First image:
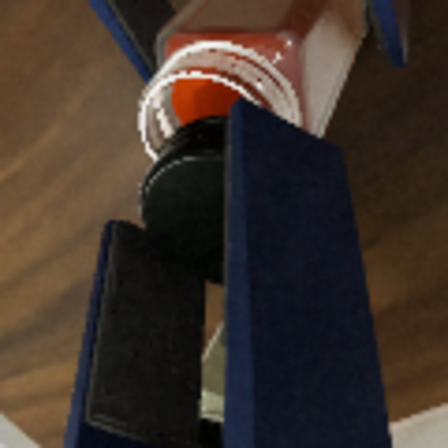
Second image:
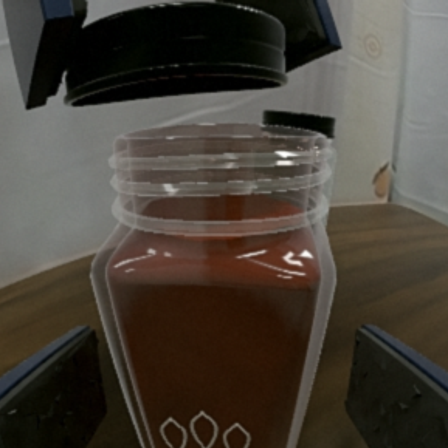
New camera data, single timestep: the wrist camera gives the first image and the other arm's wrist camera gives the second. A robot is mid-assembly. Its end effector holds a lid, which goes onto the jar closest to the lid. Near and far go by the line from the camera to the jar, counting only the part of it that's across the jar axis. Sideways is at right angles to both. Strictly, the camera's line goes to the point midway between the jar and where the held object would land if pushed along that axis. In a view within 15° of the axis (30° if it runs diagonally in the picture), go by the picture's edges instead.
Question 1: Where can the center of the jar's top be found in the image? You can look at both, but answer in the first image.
(207, 137)
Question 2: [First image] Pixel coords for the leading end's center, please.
(240, 190)
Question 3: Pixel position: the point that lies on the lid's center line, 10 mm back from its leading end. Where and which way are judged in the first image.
(227, 217)
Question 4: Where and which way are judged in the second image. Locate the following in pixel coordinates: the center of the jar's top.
(221, 127)
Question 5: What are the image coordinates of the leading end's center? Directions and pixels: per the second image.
(175, 88)
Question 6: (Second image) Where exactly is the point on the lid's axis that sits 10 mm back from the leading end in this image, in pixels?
(173, 43)
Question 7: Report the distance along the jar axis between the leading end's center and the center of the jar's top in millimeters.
8.0 mm
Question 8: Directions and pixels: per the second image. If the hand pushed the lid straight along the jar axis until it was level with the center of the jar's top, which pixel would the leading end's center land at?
(176, 126)
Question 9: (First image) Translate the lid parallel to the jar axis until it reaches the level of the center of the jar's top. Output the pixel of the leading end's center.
(251, 171)
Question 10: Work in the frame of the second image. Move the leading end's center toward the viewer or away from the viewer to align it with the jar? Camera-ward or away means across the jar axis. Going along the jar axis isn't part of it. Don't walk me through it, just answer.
toward
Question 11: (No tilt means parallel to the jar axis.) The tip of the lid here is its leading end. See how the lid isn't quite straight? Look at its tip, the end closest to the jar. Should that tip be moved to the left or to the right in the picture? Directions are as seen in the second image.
Left
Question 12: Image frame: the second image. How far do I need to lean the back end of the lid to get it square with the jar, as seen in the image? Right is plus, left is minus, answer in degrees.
2°
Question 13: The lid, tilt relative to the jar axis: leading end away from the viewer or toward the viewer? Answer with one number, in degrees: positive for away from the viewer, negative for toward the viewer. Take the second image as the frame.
-2
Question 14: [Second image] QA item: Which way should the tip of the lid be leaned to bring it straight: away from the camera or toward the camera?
The tip should be leaned 2° away from the camera.
